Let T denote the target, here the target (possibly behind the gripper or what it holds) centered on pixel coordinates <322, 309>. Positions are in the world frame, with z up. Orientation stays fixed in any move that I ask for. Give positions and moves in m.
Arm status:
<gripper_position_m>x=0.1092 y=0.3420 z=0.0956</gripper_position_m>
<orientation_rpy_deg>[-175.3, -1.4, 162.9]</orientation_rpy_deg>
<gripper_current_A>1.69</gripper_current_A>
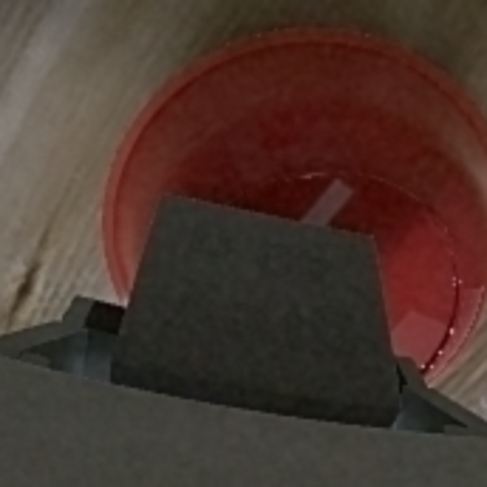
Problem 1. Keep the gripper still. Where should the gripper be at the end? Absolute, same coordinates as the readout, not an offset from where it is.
x=0.1092 y=0.3420 z=0.0956
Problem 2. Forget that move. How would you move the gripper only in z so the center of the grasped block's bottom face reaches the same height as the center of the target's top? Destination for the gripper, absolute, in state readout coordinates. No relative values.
x=0.1092 y=0.3420 z=0.0726
